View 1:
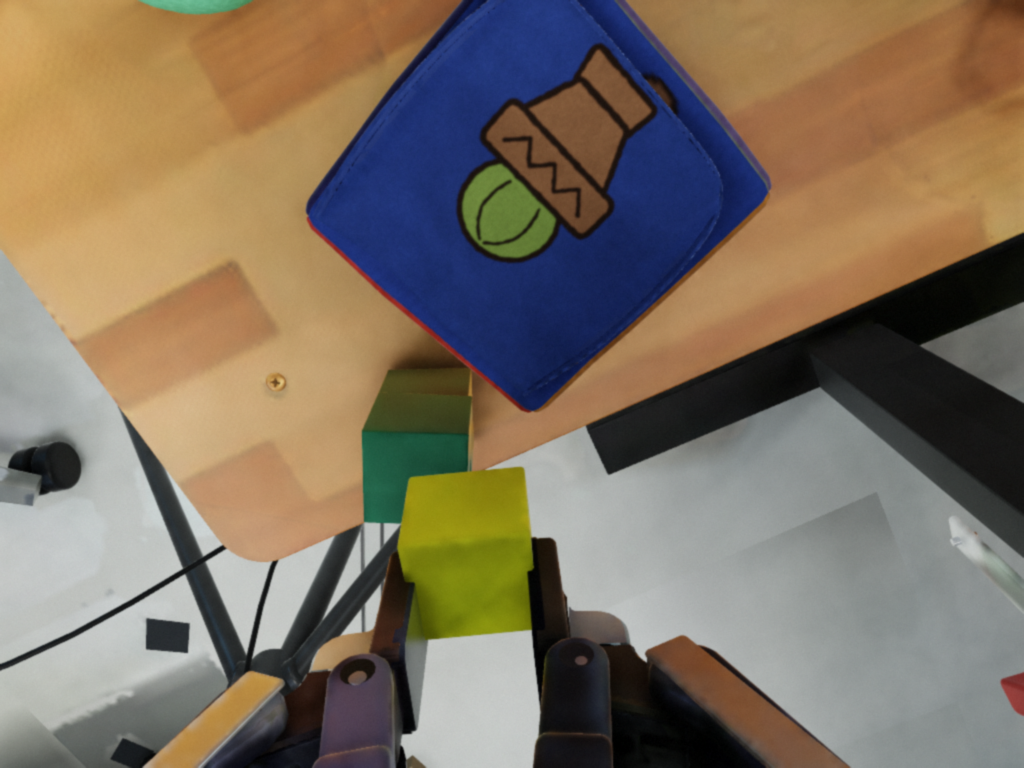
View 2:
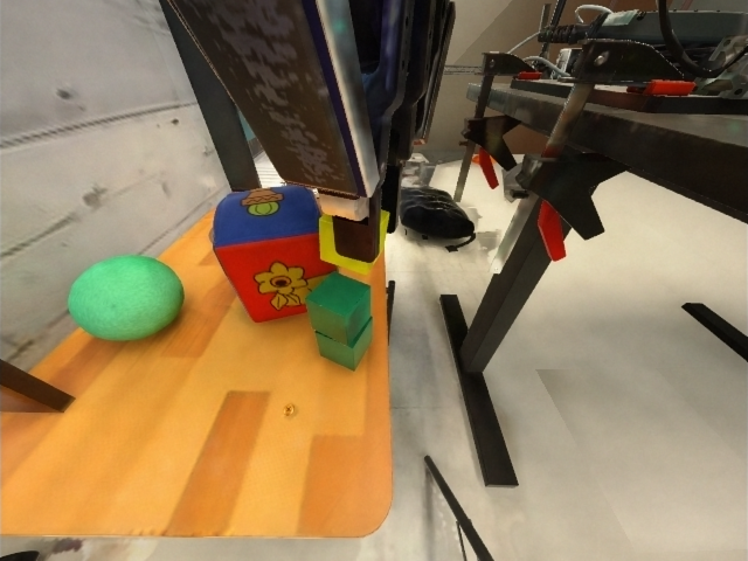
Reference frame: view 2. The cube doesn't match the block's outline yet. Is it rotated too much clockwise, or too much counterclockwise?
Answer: It's rotated too much counterclockwise.

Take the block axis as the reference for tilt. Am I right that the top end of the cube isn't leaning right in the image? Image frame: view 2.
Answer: No

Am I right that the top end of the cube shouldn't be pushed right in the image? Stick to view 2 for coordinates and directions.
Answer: Yes

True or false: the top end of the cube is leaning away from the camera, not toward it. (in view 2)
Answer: False

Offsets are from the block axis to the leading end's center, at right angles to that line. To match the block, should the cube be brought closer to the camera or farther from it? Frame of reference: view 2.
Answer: Closer

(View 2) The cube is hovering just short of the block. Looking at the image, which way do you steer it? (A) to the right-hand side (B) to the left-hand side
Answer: B
